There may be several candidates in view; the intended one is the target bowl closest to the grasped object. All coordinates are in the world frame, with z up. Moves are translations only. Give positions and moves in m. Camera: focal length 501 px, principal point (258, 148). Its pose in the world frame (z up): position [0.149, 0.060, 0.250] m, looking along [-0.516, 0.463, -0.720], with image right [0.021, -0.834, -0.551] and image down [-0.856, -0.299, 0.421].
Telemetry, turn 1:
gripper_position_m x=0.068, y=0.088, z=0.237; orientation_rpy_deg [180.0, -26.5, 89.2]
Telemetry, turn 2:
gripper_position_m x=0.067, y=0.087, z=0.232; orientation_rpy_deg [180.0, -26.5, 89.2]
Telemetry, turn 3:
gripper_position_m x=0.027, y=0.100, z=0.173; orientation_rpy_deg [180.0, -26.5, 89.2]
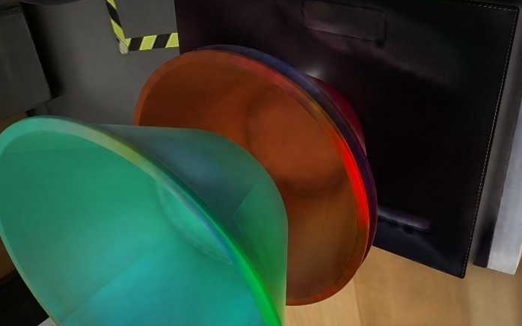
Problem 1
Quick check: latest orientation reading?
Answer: [180.0, -26.5, 89.2]
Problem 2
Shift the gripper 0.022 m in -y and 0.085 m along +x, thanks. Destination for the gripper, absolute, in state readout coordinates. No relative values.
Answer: x=0.112, y=0.078, z=0.173
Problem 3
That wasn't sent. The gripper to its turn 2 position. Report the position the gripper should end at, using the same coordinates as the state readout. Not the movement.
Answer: x=0.067, y=0.087, z=0.232
